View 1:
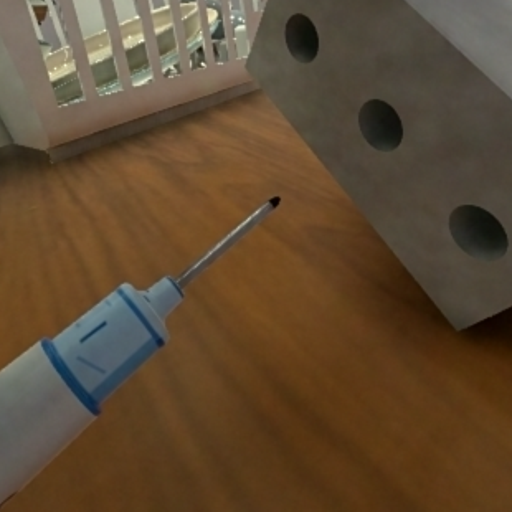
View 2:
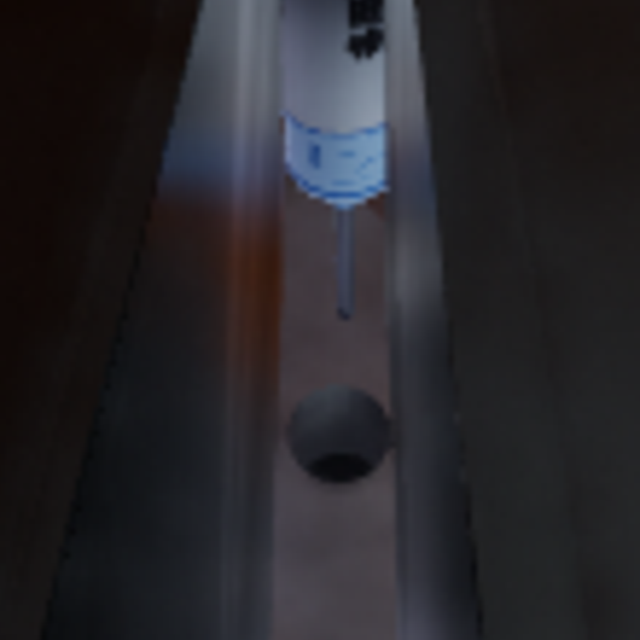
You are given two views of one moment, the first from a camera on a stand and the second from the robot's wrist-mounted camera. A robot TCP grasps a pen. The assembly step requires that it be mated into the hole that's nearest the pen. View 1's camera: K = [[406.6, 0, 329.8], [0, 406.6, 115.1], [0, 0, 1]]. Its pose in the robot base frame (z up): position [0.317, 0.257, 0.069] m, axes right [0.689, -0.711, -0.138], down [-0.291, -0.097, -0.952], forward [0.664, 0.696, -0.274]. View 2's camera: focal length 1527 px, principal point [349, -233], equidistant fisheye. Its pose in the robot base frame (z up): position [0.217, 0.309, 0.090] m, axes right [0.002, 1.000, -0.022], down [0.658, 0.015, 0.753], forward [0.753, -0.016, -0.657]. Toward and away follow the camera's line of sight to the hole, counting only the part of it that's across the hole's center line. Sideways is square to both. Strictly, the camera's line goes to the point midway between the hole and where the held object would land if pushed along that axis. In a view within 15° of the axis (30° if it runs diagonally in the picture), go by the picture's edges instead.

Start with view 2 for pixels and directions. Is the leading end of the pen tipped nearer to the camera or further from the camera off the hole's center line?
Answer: Nearer
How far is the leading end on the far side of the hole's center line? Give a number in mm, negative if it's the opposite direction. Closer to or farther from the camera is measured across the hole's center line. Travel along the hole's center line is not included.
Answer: 3.8
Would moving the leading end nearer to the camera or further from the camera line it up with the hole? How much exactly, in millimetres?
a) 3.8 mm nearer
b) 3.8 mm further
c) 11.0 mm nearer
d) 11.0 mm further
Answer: a
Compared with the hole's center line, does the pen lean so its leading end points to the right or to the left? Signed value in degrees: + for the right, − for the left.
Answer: 0
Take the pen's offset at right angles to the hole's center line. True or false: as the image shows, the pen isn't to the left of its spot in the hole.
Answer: True
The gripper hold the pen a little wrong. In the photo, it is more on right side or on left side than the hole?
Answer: Right side
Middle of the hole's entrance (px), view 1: [379, 125]
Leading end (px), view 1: [278, 198]
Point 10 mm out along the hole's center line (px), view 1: [346, 142]
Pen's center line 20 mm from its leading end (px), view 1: [171, 290]
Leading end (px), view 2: [346, 316]
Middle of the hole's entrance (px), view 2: [339, 433]
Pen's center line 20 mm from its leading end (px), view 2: [343, 185]
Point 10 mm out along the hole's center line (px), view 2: [338, 406]
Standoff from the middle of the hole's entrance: 26.5 mm
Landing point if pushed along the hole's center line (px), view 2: [346, 400]
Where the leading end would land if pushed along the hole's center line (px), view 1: [378, 143]
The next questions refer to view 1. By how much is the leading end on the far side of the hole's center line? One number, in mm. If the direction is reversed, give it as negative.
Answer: 2.5
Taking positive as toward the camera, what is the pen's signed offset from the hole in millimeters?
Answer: -2.5 mm
